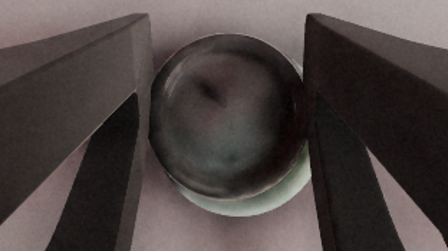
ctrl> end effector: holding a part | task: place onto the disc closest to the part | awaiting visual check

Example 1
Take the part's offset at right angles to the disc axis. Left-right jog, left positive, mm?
-1.9 mm

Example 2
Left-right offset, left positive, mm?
1.9 mm

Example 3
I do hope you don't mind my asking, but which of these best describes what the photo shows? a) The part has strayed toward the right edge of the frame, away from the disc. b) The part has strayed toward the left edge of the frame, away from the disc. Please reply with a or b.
b
